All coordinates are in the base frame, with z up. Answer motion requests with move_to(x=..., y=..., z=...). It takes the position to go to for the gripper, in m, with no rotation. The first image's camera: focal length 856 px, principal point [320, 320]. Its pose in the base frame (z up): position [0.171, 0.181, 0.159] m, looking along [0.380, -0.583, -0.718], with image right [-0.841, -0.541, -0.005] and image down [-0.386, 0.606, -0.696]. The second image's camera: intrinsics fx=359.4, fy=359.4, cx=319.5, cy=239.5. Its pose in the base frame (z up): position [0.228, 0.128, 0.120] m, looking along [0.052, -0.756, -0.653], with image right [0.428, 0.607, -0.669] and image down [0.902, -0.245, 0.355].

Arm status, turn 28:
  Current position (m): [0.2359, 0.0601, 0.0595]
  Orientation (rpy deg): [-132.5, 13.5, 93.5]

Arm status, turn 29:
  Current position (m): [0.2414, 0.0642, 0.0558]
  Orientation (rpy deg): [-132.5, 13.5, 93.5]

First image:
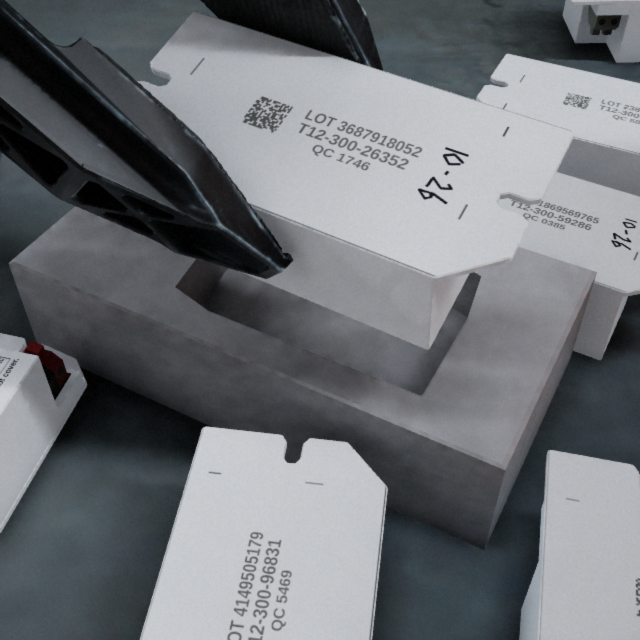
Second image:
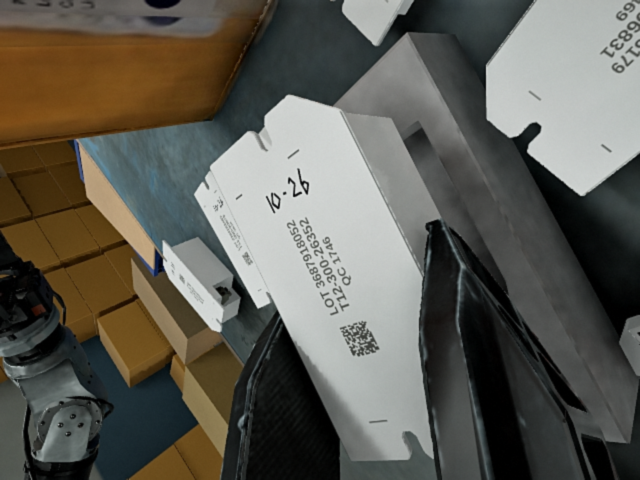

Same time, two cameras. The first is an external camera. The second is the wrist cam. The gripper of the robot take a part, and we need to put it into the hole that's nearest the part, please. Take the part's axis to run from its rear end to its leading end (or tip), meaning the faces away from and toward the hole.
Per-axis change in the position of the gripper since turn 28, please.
[0.0055, 0.0041, -0.0037]

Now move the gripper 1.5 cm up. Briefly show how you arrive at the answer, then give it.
Now at [0.2414, 0.0642, 0.0558]
Move by [0.0000, 0.0000, 0.0150]
x: 0.2414 + 0.0000 = 0.2414
y: 0.0642 + 0.0000 = 0.0642
z: 0.0558 + 0.0150 = 0.0708
Final answer: move_to(x=0.2414, y=0.0642, z=0.0708)

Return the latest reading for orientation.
[-132.5, 13.5, 93.5]
